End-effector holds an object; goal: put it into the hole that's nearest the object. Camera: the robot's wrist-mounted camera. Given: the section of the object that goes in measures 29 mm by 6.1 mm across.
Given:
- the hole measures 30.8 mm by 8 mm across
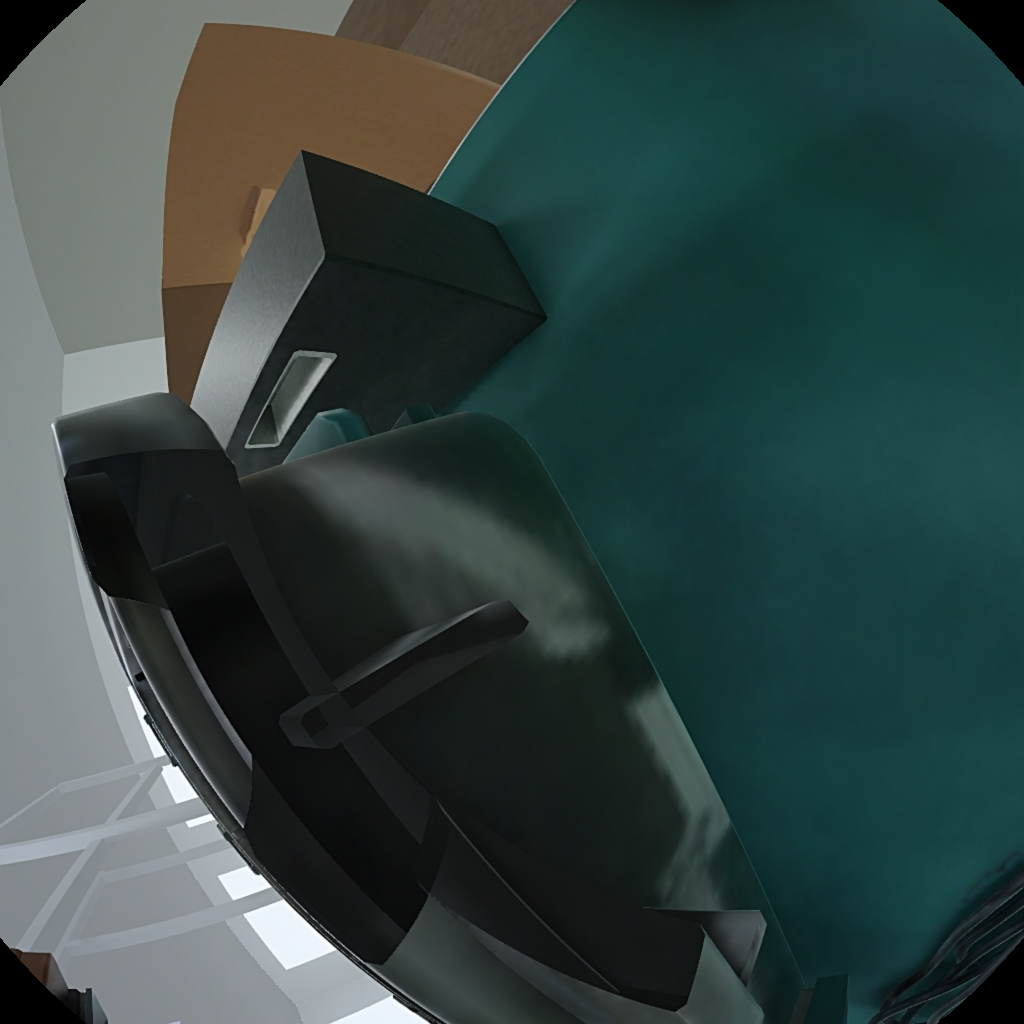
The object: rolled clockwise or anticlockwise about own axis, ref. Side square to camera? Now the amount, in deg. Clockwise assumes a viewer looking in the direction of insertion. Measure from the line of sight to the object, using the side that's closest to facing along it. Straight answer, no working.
Clockwise, 33°
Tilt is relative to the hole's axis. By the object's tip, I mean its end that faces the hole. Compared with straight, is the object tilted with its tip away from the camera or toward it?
It's tilted with its tip toward the camera.
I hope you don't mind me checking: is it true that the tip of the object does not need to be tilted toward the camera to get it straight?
Yes
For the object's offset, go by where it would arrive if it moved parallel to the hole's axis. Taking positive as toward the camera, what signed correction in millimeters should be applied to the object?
-6.6 mm
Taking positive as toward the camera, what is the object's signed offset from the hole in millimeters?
+6.6 mm
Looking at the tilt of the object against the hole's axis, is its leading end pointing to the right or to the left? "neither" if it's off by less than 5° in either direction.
Left
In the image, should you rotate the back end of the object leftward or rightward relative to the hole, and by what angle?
Leftward, 10°
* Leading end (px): (305, 442)
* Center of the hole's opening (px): (284, 405)
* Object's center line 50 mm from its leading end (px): (444, 693)
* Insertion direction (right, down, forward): [-0.38, -0.91, 0.16]
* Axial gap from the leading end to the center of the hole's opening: 12.7 mm
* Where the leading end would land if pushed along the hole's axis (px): (292, 384)
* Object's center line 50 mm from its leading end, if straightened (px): (402, 721)
